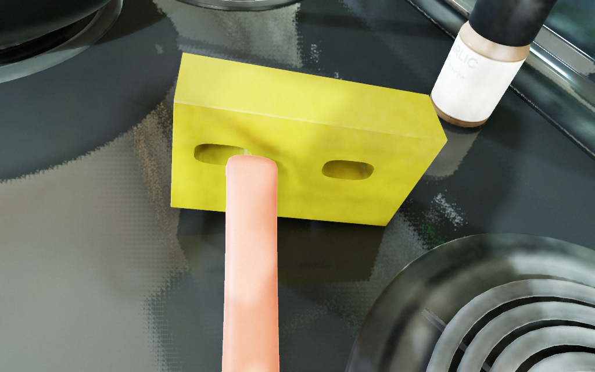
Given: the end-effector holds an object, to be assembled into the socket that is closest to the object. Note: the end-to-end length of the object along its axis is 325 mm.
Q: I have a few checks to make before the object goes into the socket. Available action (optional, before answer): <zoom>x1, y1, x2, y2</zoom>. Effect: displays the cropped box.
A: <zoom>120, 80, 360, 320</zoom>
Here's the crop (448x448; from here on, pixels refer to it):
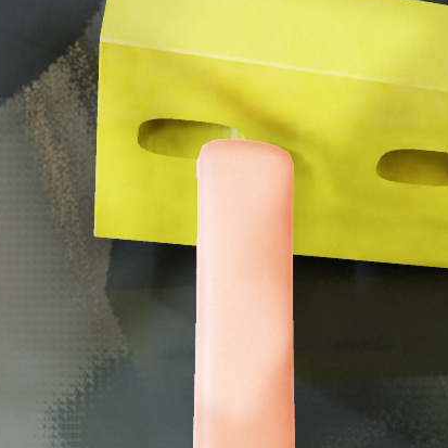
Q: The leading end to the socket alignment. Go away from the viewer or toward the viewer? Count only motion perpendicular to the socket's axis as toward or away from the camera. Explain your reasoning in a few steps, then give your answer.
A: Leading end at (246, 146), socket at (191, 140)
Gap along the axis ≈ 5.6 mm
Pushed straight in, it lands at (246, 128)
Its miss has a component of 14.5 px toward the viewer
Scale that way ≈ 3.17 px/mm
Offset = 14.5 / 3.17 = 4.6 mm
So: Away
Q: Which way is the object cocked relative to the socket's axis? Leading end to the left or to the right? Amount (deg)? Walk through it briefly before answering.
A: Leading end at (246, 146)
50 mm back along its center line: (244, 349)
If it were straight, that would be at (245, 357)
The difference has a component of 2.2 px to the left
At about 5.85 px/mm, that's 2.2 / 5.85 = 0.4 mm
Its tail end leans asin(0.4 / 50) = 0° that way
So: 0°
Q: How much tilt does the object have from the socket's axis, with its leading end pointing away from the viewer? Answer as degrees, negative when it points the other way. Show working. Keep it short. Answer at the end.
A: Leading end at (246, 146)
50 mm back along its center line: (244, 349)
If it were straight, that would be at (245, 357)
The difference has a component of 8.1 px toward the viewer
At about 2.82 px/mm, that's 8.1 / 2.82 = 2.9 mm
Its tail end leans asin(2.9 / 50) = 3° that way, so its leading end points away from the viewer
So: 3
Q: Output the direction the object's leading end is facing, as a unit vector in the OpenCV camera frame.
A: [-0.07, -0.73, 0.68]
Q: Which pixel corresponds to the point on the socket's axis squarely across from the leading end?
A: (190, 158)
